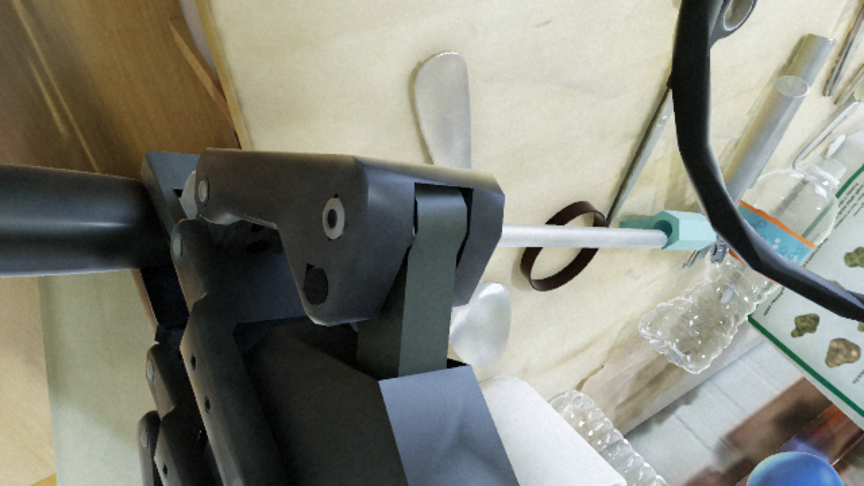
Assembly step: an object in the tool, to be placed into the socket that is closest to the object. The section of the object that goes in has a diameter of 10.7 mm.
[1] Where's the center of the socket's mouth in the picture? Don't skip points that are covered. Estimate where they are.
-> (662, 229)

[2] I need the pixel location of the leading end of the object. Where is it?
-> (660, 239)

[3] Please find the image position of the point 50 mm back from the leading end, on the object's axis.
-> (611, 237)

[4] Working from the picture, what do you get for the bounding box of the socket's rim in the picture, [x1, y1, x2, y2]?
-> [652, 219, 672, 240]

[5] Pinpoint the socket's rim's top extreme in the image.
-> (663, 219)

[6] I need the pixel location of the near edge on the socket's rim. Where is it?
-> (672, 230)

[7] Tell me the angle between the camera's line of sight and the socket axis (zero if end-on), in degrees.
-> 27.2°

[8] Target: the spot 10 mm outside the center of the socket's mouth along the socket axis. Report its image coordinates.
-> (653, 229)

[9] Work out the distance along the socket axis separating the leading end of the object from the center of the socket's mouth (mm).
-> 2.1 mm

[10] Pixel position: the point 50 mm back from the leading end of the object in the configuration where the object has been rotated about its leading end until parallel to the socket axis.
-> (613, 237)

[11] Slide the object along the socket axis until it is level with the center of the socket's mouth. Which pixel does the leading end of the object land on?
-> (662, 239)

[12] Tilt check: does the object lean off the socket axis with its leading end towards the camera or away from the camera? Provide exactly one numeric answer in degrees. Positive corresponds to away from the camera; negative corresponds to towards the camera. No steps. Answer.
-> -0.9
